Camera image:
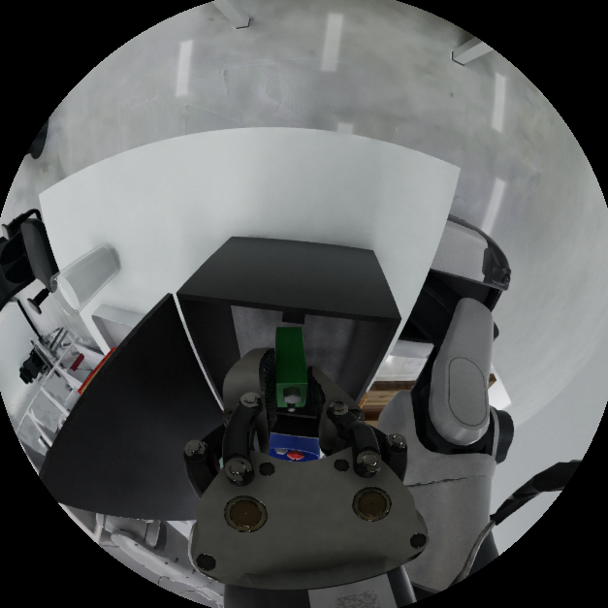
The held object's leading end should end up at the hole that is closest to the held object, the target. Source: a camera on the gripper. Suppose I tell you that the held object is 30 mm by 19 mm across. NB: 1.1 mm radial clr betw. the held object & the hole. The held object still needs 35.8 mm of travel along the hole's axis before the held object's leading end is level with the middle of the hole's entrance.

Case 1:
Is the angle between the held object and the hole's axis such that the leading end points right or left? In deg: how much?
left, 9.8 degrees

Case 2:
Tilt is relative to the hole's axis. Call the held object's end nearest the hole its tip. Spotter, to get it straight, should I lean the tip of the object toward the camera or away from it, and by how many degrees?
Toward the camera, 3.1°

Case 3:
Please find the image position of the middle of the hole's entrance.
[293, 309]

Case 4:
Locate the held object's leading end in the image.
[288, 340]

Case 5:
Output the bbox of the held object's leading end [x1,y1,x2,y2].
[275, 325, 302, 353]

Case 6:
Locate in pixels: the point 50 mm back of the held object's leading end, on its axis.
[291, 397]

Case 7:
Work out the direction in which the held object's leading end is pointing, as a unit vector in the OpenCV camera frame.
[-0.09, -0.58, 0.81]

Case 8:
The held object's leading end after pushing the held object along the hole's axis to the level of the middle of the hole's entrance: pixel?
[294, 311]

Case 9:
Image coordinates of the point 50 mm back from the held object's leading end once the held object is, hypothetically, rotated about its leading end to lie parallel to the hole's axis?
[277, 397]

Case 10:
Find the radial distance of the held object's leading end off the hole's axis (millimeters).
1.9 mm
